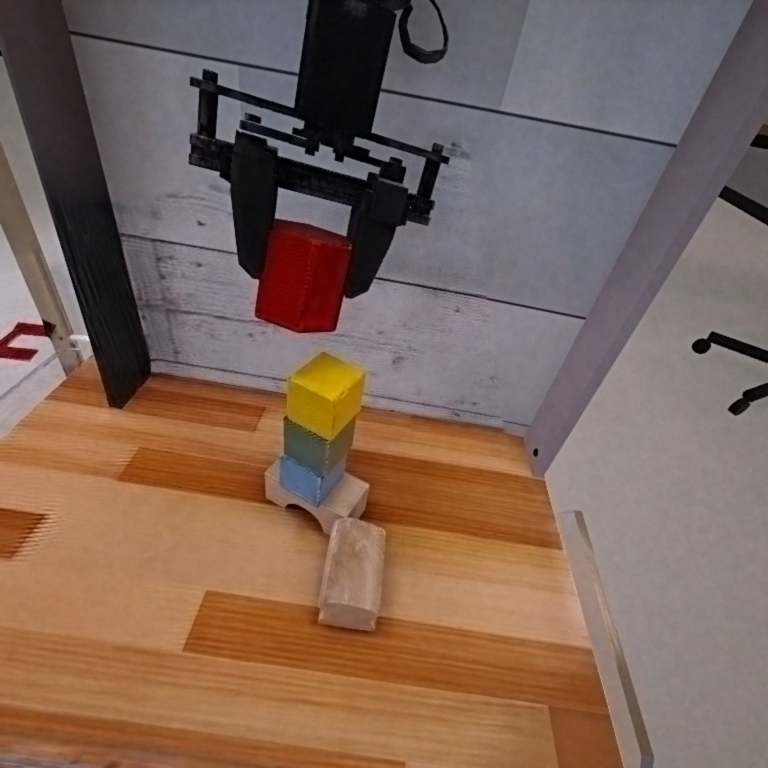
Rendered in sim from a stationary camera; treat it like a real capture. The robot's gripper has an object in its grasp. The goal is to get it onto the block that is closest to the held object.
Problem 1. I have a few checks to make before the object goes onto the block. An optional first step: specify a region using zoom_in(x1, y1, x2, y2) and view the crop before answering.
zoom_in(150, 190, 450, 490)
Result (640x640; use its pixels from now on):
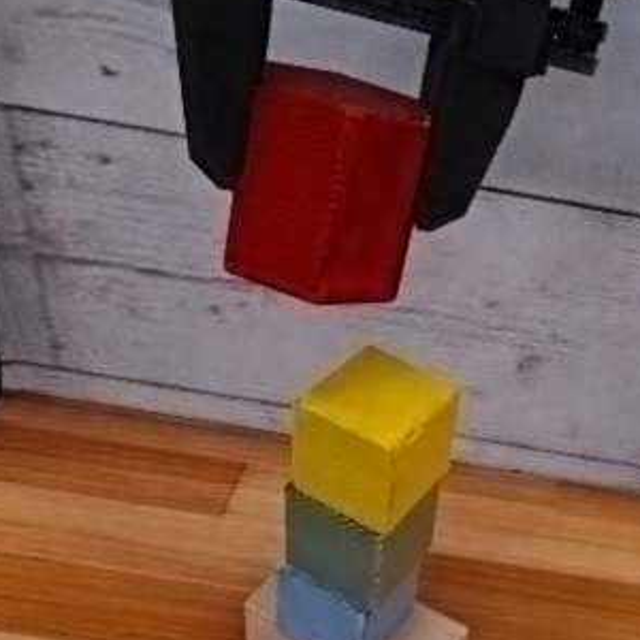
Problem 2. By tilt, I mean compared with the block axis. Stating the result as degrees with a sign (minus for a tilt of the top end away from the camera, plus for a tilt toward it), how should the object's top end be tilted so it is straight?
+13.1°
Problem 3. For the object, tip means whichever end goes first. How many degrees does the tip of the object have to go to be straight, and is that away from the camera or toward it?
13.1°, away from the camera
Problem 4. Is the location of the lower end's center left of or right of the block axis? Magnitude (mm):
left, 17 mm
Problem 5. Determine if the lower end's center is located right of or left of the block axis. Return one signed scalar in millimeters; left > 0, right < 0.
+17
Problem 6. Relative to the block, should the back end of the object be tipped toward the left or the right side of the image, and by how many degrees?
Toward the left side, 8.2 degrees
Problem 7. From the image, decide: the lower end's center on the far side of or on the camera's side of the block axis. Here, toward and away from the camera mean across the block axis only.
far side
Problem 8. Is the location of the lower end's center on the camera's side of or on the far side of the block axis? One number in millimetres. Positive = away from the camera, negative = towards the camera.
+13
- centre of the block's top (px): (380,391)
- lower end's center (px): (310,271)
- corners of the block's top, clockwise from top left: (292,399), (367,340), (462,385), (394,450)
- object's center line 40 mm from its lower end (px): (343,92)
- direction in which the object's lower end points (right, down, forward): [-0.26, 0.87, 0.42]
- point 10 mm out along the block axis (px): (382,358)
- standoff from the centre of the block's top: 24 mm
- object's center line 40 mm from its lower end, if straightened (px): (313,99)
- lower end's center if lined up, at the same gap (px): (387,308)
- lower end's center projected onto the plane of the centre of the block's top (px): (309,355)
